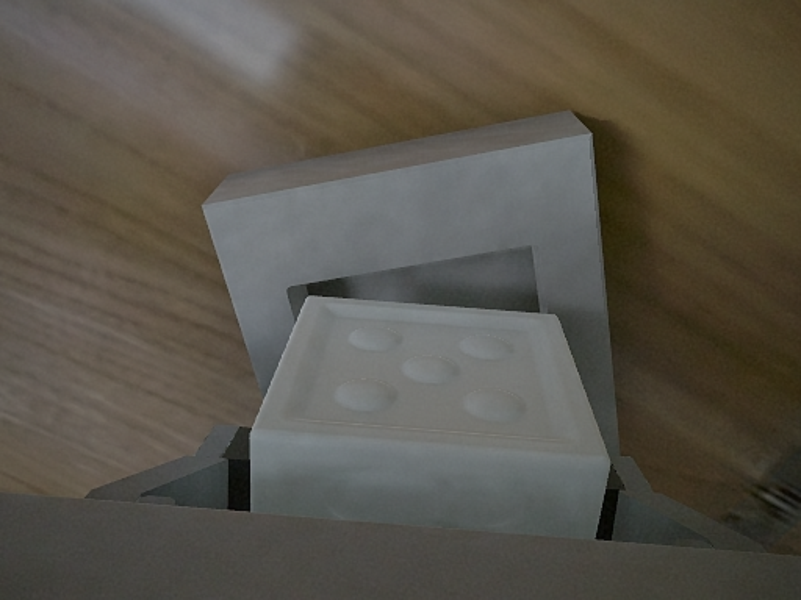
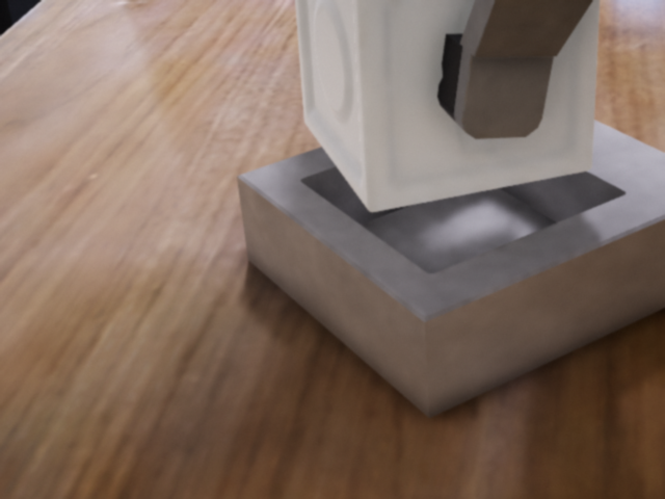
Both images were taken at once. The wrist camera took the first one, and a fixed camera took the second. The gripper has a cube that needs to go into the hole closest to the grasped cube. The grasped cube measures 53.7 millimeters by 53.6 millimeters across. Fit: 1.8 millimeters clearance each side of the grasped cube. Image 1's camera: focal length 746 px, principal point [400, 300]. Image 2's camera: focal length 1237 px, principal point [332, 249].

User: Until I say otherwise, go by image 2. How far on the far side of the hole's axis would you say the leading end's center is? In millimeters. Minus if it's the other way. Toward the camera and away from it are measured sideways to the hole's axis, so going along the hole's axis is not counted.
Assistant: 1
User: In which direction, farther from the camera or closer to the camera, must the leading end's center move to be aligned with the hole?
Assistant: Closer
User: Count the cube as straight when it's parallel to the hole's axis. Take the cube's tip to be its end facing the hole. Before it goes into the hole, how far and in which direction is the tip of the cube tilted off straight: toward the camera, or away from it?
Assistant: 1.8° toward the camera
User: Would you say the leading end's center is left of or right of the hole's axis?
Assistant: Left
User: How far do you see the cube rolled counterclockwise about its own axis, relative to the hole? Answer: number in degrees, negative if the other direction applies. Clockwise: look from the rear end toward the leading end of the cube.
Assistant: -14.7
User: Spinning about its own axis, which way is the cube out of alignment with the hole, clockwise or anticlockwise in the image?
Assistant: It's out clockwise.
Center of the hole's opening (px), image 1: [432, 376]
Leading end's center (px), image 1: [422, 411]
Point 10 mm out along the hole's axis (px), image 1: [433, 398]
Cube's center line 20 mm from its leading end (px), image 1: [420, 464]
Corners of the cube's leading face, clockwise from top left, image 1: [306, 293], [558, 312], [525, 516], [302, 498]
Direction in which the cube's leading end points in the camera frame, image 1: [0.04, -0.39, 0.92]
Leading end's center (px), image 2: [440, 146]
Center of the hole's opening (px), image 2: [458, 186]
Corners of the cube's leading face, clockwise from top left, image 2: [303, 124], [499, 90], [594, 171], [369, 215]
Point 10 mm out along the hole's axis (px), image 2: [456, 149]
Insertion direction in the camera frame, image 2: [0.08, 0.85, 0.51]
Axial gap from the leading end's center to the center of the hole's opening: 10 mm
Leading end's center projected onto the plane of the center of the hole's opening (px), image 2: [442, 185]
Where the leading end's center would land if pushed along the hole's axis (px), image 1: [422, 387]
